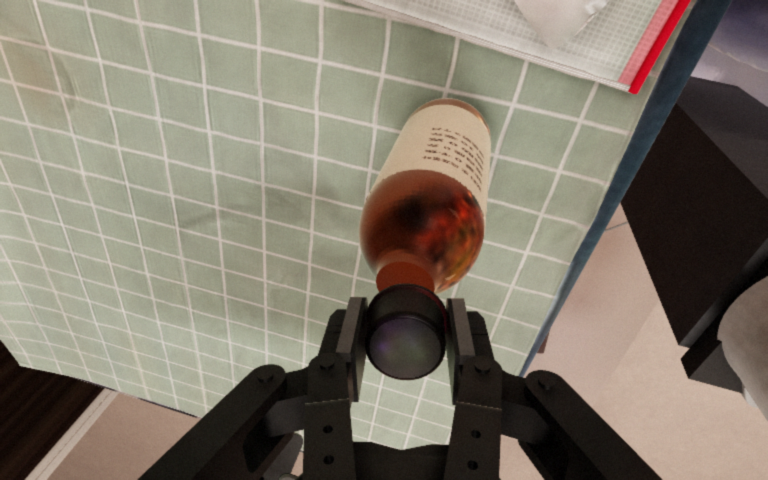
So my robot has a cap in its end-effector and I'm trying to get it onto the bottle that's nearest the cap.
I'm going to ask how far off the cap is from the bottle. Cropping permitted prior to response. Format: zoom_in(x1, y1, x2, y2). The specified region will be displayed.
zoom_in(340, 200, 520, 380)
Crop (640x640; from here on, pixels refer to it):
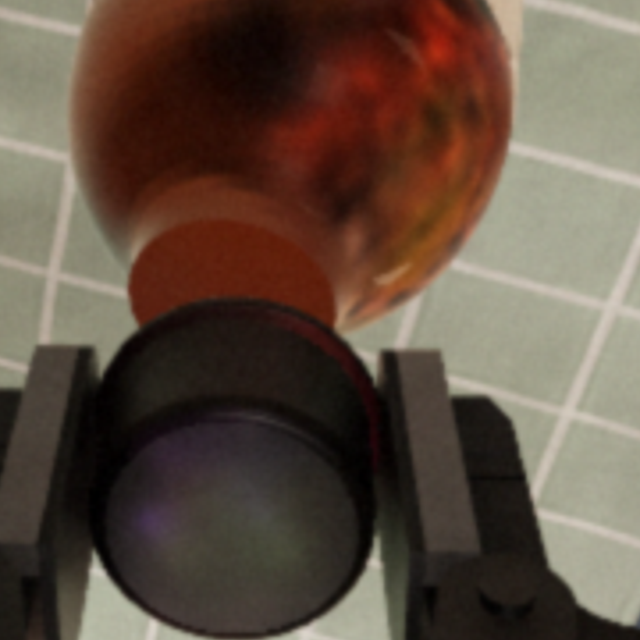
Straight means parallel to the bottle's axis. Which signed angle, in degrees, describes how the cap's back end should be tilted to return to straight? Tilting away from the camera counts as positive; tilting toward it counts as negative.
+14°
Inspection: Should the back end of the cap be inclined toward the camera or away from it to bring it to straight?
The back end should be inclined 14° away from the camera.
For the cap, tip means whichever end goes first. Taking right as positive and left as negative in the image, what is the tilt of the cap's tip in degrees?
-5°
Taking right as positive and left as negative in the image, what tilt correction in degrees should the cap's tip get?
5°
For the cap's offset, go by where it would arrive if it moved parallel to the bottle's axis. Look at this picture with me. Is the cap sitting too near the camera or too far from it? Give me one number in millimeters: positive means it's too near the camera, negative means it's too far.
-2.7 mm
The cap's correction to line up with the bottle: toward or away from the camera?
Toward
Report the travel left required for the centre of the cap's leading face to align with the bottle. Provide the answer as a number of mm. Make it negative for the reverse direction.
4.5
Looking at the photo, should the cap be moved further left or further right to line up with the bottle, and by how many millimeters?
Further left, 4.5 mm
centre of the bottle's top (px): (231, 304)
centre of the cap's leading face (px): (237, 423)
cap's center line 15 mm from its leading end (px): (232, 497)
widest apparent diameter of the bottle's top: 212 px
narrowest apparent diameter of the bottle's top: 158 px
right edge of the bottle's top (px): (335, 333)
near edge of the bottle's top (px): (252, 223)
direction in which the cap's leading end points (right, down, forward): [0.08, -0.37, 0.93]
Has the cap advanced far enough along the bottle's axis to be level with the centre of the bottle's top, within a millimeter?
no
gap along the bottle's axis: 16.7 mm
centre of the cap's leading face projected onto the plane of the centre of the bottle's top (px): (261, 330)
